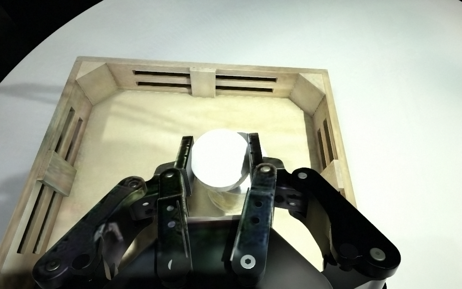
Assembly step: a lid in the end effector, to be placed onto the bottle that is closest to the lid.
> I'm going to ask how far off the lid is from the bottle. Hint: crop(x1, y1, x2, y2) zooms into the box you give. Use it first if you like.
crop(150, 100, 330, 280)
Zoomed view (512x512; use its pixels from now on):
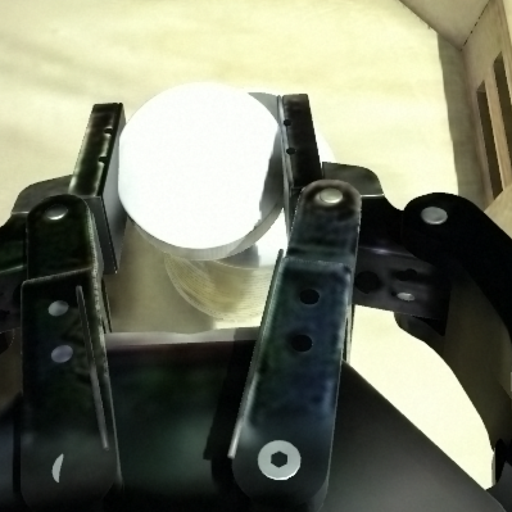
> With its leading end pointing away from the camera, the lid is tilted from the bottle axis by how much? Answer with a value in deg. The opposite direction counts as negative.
7.4
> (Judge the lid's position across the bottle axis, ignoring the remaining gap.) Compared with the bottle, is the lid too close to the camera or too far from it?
Too close
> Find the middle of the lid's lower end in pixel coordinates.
[204, 176]
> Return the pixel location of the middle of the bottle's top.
[258, 139]
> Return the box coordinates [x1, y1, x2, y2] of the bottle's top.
[196, 85, 320, 197]
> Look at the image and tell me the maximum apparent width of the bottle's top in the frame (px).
126 px
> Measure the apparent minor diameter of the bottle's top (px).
109 px
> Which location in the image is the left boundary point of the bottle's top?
[196, 131]
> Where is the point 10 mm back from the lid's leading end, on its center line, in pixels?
[200, 163]
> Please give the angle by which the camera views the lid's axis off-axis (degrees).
18.5 deg
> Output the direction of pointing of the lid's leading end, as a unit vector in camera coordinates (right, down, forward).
[0.05, 0.37, 0.93]
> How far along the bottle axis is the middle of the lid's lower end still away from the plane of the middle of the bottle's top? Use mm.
22 mm
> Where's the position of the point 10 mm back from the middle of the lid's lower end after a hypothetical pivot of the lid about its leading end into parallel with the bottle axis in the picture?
[205, 158]
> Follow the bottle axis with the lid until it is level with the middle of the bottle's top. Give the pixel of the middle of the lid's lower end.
[202, 212]
